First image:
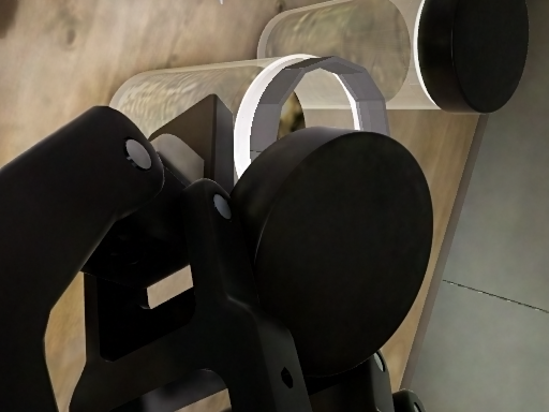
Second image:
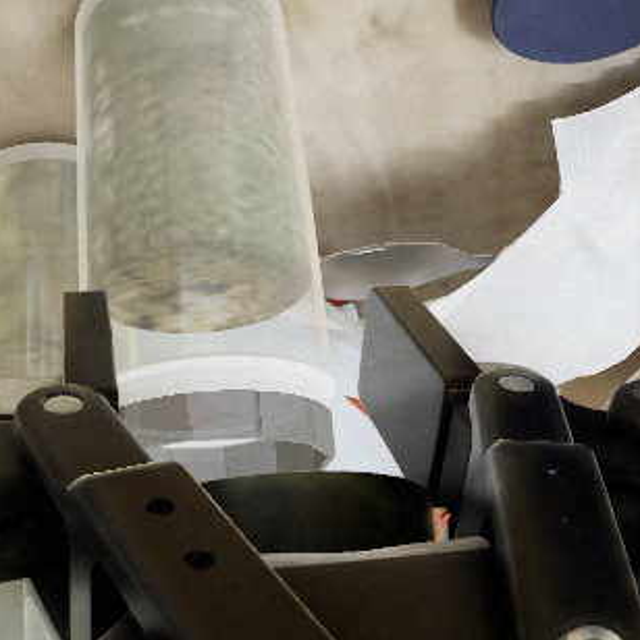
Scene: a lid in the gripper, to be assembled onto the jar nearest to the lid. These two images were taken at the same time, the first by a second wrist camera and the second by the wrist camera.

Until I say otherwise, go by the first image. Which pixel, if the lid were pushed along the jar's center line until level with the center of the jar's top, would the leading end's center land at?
[269, 229]
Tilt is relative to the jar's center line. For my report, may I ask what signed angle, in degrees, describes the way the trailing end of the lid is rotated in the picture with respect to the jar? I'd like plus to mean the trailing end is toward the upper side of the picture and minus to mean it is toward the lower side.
-3°
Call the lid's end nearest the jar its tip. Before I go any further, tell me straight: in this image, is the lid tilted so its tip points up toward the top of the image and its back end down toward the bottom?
Yes
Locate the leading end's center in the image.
[312, 242]
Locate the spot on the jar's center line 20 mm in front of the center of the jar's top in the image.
[398, 149]
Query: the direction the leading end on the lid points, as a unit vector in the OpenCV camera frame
[-0.59, -0.20, 0.78]
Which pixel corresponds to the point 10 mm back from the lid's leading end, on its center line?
[344, 254]
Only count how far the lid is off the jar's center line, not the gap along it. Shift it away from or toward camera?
Away
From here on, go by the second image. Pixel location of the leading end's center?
[261, 521]
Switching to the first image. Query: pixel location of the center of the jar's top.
[337, 144]
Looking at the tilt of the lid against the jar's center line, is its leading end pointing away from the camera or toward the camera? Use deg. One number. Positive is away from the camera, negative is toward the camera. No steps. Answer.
1
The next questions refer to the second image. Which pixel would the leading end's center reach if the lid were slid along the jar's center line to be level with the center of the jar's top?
[253, 423]
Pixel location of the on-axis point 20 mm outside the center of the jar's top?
[218, 580]
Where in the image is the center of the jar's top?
[211, 471]
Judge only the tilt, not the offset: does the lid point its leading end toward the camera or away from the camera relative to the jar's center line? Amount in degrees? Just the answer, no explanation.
Away, 3 degrees
